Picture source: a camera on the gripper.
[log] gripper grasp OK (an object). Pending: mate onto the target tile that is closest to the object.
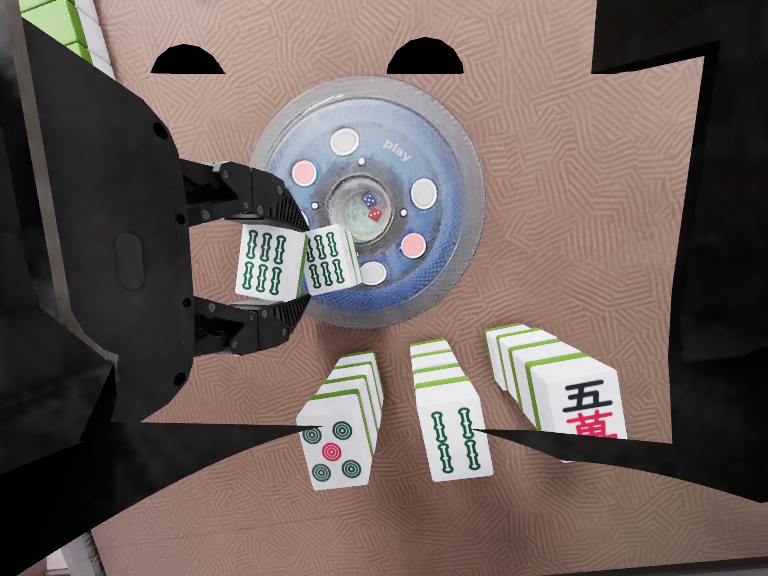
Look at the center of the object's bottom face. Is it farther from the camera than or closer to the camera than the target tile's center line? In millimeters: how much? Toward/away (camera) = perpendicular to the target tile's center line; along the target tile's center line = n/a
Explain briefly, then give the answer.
Leading end at x=282, y=263, target tile at x=323, y=260
Gap along the axis ≈ 3.0 mm
Pushed straight on, it lands at x=284, y=263
Its miss has a component of 39.0 px farther from the camera
Scale that way ≈ 1.24 px/mm
Offset = 39.0 / 1.24 = 31.5 mm
Answer: 31.5 mm farther

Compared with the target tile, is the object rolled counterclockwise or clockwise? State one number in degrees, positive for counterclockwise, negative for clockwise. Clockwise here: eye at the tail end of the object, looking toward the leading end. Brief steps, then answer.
Across its leading end, its midline runs from x=277, y=294 to x=286, y=230
Matched to the target tile, that would run from x=290, y=294 to x=274, y=231
So it's rolled about 23° clockwise
Answer: -23

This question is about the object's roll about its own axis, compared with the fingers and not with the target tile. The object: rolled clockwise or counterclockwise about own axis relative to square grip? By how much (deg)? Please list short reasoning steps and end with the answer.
Across its leading end, its midline runs from x=277, y=294 to x=286, y=230
Square in the fingers, that would run from x=283, y=295 to x=281, y=230
So it's rolled about 10° clockwise
Answer: 10 degrees clockwise

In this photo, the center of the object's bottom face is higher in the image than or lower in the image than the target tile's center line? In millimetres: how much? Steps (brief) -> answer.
Leading end at x=282, y=263, target tile at x=323, y=260
Gap along the axis ≈ 3.0 mm
Pushed straight on, it lands at x=284, y=263
Its miss has a component of 3.5 px down in the image
Scale that way ≈ 1.29 px/mm
Offset = 3.5 / 1.29 = 2.7 mm
Answer: 2.7 mm lower

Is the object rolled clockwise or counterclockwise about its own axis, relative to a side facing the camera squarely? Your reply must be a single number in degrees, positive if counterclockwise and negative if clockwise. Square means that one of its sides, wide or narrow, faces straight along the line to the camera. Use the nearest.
-10

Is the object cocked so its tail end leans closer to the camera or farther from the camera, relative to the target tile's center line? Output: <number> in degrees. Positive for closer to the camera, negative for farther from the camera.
1

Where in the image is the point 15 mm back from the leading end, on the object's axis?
x=271, y=262

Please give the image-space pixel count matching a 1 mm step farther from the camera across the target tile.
1.3

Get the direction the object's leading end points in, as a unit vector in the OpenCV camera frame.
[0.06, -0.10, 0.99]

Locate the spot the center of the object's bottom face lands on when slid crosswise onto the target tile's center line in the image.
x=322, y=260
